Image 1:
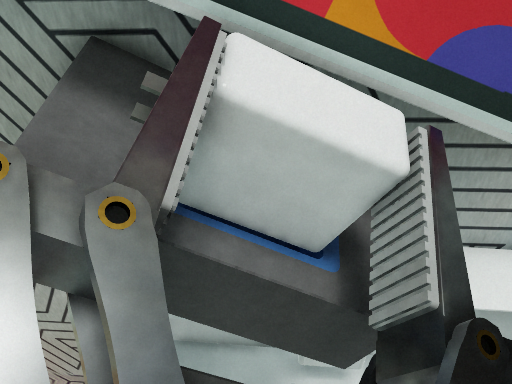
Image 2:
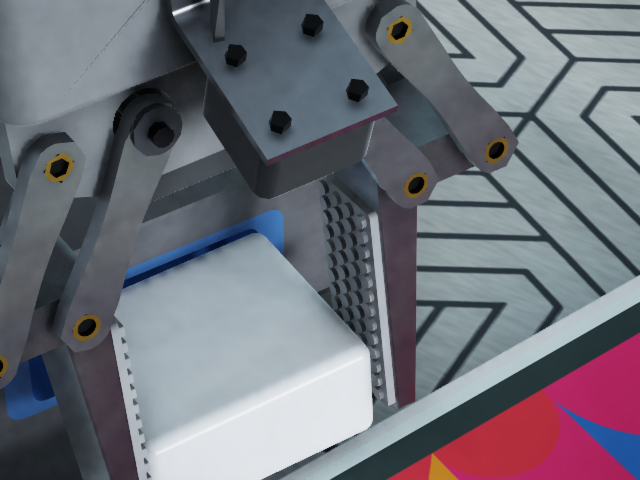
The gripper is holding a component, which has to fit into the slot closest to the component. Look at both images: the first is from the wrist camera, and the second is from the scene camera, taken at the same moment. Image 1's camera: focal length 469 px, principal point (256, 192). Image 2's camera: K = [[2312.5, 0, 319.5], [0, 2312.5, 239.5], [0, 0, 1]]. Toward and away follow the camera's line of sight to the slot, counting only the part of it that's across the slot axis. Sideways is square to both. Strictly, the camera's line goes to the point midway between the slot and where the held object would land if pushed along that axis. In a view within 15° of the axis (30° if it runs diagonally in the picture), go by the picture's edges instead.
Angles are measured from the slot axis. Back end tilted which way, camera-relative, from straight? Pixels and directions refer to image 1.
Toward the camera.
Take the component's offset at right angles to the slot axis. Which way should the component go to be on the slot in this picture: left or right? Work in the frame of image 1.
right
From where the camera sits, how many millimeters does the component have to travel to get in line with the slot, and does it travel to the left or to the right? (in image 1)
0.8 mm, to the right
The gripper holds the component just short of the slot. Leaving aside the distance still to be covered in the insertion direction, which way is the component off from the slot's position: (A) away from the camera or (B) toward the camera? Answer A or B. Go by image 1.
B
